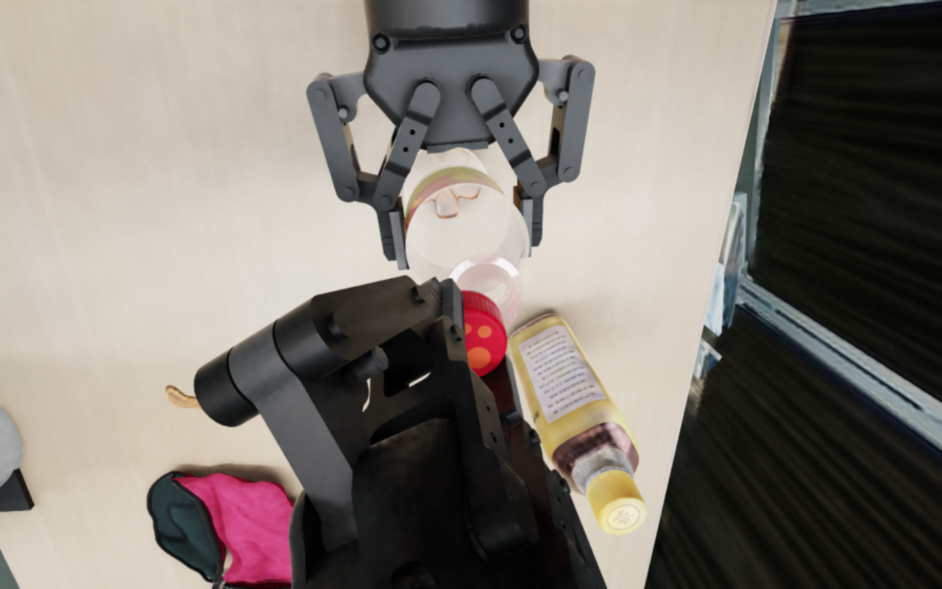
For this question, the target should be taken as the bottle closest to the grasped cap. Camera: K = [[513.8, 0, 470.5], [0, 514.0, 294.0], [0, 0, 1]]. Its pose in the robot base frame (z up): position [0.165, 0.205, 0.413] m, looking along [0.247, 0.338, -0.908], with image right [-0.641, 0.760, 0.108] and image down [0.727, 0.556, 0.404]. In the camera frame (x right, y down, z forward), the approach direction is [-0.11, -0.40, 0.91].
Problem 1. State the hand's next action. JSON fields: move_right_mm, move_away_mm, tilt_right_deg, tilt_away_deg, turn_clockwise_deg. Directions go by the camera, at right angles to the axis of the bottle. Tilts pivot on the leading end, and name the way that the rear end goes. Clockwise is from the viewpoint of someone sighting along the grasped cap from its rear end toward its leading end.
{"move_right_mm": 11.3, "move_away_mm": -1.7, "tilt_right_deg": 2, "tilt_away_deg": 0, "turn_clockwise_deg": 0}
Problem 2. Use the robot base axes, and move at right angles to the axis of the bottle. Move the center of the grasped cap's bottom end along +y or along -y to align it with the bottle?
+y
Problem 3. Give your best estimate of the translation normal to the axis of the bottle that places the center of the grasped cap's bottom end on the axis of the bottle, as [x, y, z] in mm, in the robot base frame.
[-10.1, 5.3, 0.0]
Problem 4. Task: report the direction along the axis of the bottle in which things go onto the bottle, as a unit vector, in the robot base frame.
[0.00, 0.00, -1.00]
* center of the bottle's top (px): x=489, y=306
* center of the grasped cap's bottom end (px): x=464, y=325
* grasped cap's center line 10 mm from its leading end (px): x=466, y=338
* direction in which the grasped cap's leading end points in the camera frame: [-0.08, -0.41, 0.91]
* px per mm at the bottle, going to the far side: 2.3
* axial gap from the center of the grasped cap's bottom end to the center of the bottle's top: 6.2 mm
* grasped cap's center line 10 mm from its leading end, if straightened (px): x=466, y=338
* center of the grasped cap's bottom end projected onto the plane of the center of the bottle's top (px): x=462, y=318
